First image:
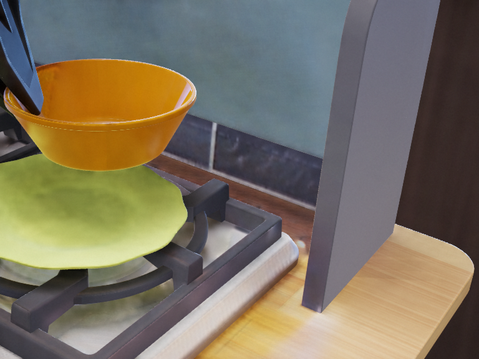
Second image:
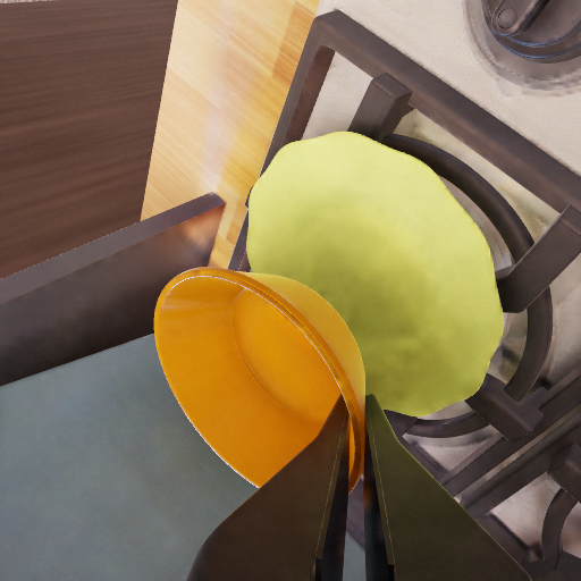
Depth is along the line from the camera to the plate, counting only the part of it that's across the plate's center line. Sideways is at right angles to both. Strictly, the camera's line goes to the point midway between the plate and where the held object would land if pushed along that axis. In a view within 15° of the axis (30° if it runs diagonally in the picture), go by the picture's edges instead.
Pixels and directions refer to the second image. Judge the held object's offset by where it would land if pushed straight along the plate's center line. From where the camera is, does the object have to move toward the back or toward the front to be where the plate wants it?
front
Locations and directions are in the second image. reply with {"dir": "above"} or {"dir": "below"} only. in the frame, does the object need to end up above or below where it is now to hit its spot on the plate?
{"dir": "above"}
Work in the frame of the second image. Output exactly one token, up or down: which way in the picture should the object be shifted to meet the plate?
up
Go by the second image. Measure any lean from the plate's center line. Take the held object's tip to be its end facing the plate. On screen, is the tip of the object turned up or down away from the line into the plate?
up
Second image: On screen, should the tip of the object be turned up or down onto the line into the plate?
down
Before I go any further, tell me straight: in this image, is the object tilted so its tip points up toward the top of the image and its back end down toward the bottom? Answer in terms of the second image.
Yes
